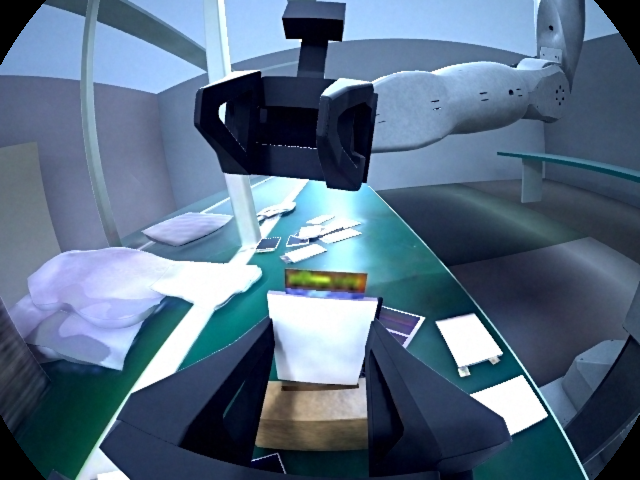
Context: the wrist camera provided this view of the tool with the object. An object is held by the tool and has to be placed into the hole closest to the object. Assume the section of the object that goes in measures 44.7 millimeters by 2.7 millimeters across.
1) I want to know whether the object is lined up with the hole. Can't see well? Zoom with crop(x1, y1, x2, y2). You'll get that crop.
crop(230, 230, 410, 410)
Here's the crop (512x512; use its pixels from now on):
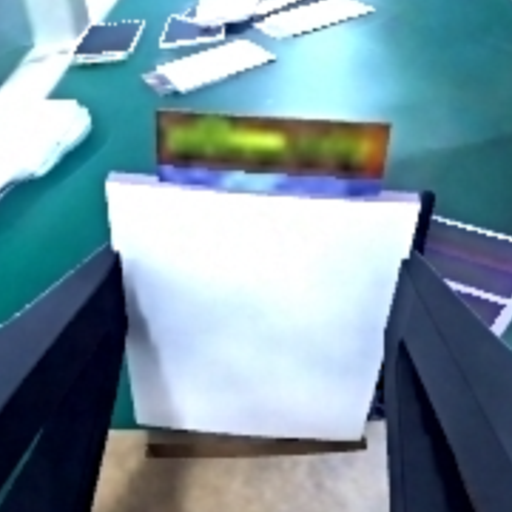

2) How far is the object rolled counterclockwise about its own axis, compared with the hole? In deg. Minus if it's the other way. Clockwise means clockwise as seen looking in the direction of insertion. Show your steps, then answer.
Across its leading end, its midline runs from (137, 418) to (359, 436)
Matched to the hole, that would run from (137, 418) to (359, 435)
So it's rolled about 0°
Final answer: 0

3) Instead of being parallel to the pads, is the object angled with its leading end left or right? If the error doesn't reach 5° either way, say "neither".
neither

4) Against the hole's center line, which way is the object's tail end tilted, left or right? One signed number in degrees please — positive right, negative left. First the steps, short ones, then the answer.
Leading end at (248, 430)
50 mm back along its center line: (261, 259)
If it were straight, that would be at (198, 237)
The difference has a component of 54.3 px right
At about 6.46 px/mm, that's 54.3 / 6.46 = 8.4 mm
Its tail end leans asin(8.4 / 50) = 10° that way, so its leading end points left
Final answer: +10

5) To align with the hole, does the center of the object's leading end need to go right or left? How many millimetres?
0.0 mm

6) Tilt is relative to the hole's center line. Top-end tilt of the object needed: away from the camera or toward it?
The top end needs tilting 9° away from the camera.

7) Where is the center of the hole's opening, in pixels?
(253, 450)

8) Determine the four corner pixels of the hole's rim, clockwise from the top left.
(147, 443), (366, 435), (366, 450), (144, 457)

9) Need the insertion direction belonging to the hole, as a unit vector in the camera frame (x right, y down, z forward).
[0.15, 0.93, 0.34]

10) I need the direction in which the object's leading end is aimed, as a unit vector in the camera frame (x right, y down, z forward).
[-0.05, 0.90, 0.44]

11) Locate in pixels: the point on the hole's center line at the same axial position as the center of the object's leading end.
(248, 431)

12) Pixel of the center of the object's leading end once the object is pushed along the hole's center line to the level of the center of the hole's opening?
(253, 448)
